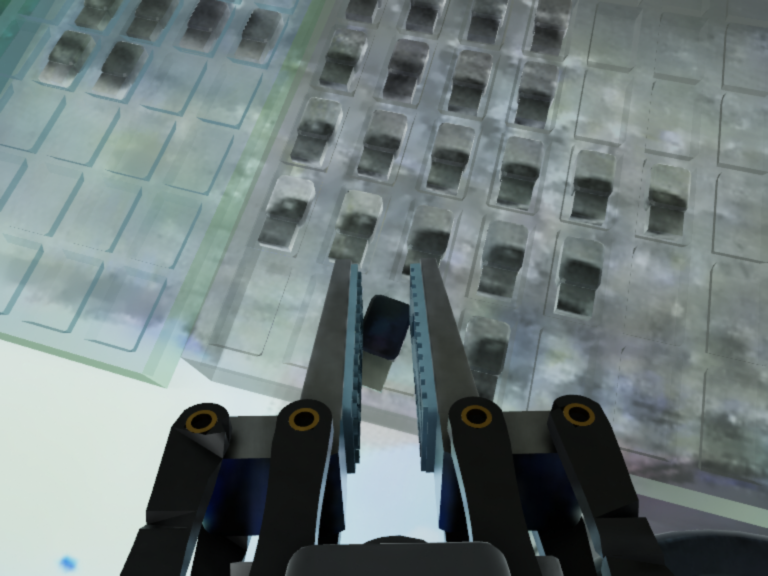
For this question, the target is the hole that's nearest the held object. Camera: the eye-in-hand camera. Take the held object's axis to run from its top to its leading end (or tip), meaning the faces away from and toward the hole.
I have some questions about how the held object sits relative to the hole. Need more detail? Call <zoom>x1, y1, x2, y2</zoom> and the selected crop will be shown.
<zoom>260, 280, 470, 490</zoom>
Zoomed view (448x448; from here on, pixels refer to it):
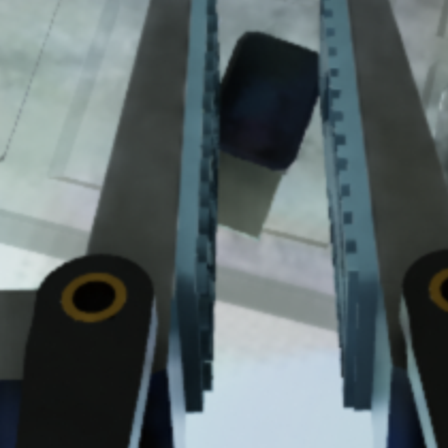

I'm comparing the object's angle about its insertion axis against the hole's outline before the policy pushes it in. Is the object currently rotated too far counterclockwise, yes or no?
No.

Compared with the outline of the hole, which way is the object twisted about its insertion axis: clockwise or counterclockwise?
It's twisted clockwise.

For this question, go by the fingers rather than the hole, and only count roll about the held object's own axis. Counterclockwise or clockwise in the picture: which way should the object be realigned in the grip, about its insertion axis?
counterclockwise

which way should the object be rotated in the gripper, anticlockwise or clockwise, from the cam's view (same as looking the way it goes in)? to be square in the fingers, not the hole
anticlockwise

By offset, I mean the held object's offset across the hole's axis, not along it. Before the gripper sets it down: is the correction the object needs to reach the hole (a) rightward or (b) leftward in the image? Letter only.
a

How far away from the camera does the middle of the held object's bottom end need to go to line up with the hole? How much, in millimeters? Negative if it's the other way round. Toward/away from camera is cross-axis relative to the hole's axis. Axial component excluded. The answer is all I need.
3.2

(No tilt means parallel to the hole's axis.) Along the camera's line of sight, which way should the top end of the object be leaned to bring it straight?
Away from the camera

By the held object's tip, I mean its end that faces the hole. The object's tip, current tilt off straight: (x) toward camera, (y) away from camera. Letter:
y
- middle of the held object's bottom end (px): (254, 138)
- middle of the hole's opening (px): (300, 130)
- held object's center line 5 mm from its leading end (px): (254, 132)
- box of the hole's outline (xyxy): [211, 19, 384, 250]
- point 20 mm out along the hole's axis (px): (299, 89)
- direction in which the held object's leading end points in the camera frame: [0.01, 0.28, 0.96]
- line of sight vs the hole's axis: 17.4°
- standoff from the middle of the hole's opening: 8.1 mm
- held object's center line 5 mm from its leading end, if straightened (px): (253, 128)
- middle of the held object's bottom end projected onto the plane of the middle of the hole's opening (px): (257, 153)
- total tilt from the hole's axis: 6.5°
